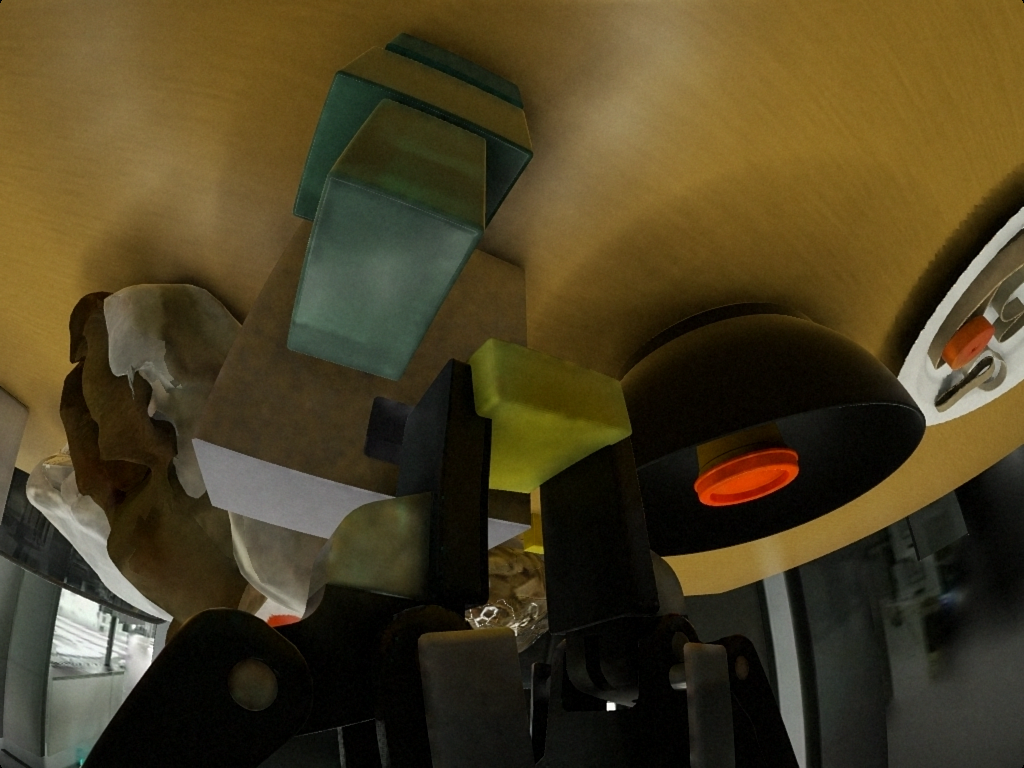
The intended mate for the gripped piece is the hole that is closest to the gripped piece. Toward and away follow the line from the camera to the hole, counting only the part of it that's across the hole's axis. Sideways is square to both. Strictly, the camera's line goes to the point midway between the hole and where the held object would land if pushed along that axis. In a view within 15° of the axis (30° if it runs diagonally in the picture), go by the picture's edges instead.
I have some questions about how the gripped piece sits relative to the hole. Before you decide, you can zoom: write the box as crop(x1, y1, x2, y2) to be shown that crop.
crop(320, 270, 680, 630)
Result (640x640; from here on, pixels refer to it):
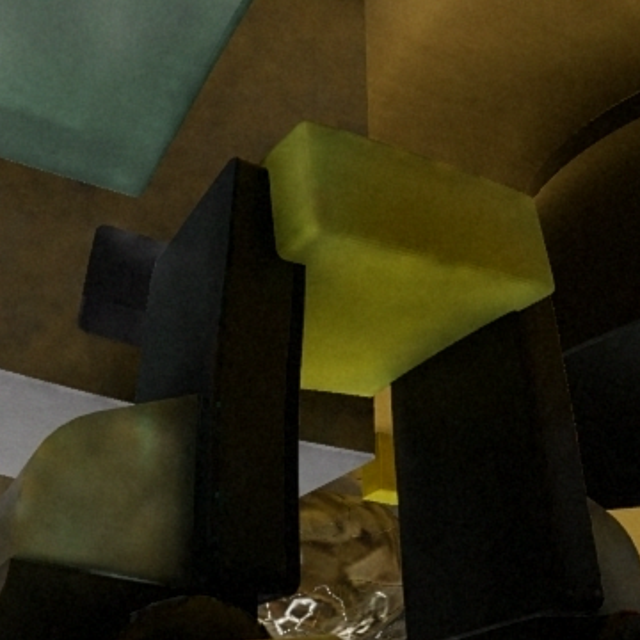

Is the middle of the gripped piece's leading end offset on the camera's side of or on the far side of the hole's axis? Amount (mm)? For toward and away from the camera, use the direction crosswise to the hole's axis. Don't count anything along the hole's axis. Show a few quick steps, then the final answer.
Leading end at (268, 342), hole at (210, 307)
Gap along the axis ≈ 4.8 mm
Pushed straight in, it lands at (252, 357)
Its miss has a component of 7.0 px towards the camera
Scale that way ≈ 6.6 px/mm
Offset = 7.0 / 6.6 = 1.1 mm
Answer: 1.1 mm to the camera's side

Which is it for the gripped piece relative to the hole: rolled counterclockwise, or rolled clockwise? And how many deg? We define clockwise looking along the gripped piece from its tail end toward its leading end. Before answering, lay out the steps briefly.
Across its leading end, its midline runs from (265, 298) to (271, 388)
Matched to the hole, that would run from (270, 300) to (265, 387)
So it's rolled about 7° counterclockwise
Answer: 7° counterclockwise

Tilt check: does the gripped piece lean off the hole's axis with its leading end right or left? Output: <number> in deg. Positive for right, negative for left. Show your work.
Leading end at (268, 342)
30 mm back along its center line: (422, 221)
If it were straight, that would be at (405, 214)
The difference has a component of 17.7 px right
At about 10.76 px/mm, that's 17.7 / 10.76 = 1.6 mm
Its tail end leans asin(1.6 / 30) = 3° that way, so its leading end points left
Answer: -3

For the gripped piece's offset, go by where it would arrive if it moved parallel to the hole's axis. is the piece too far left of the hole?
no

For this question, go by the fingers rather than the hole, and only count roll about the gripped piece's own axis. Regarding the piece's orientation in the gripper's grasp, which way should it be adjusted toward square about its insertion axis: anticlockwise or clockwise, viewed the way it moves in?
Clockwise

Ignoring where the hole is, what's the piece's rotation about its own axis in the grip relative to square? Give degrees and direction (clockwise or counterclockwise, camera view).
7° counterclockwise
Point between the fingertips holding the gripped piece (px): (344, 265)
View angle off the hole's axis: 34°
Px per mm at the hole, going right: 7.9
